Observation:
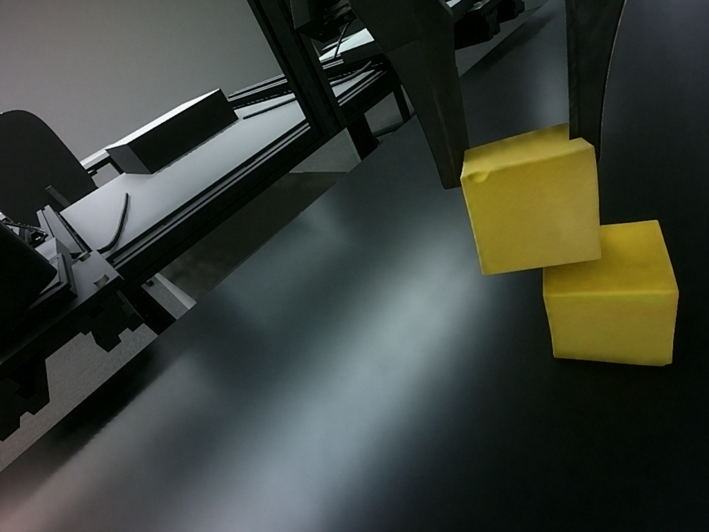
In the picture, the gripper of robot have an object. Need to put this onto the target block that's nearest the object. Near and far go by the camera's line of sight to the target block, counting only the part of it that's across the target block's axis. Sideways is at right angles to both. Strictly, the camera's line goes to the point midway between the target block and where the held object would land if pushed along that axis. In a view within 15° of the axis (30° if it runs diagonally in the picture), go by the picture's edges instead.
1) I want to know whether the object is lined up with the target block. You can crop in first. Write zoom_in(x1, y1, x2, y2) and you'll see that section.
zoom_in(329, 10, 709, 390)
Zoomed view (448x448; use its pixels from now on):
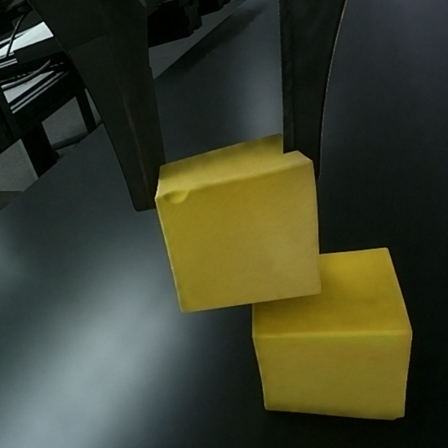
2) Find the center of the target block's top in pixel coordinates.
[320, 289]
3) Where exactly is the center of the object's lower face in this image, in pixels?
[238, 276]
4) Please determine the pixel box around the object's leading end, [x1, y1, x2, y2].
[178, 241, 322, 314]
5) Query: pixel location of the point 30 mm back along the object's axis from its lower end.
[224, 178]
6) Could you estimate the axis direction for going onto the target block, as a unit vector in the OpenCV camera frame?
[0.40, 0.72, 0.56]
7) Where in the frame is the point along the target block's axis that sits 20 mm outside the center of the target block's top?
[319, 231]
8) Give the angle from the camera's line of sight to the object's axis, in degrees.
62°
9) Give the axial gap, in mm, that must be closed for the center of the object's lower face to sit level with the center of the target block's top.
7.3 mm
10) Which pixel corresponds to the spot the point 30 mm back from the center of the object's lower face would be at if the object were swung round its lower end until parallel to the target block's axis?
[223, 188]
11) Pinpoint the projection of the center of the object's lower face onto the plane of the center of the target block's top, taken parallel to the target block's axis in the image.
[241, 294]
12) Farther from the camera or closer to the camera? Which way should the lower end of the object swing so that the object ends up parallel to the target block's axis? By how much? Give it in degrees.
farther, 12°
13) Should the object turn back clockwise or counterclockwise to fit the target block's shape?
clockwise
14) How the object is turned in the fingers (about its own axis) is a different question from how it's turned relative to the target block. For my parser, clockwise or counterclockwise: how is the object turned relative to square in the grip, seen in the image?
counterclockwise
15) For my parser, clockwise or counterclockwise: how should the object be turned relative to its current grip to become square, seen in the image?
clockwise
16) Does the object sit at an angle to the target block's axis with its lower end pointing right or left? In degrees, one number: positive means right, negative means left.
0
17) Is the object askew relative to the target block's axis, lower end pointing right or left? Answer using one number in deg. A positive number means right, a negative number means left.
0
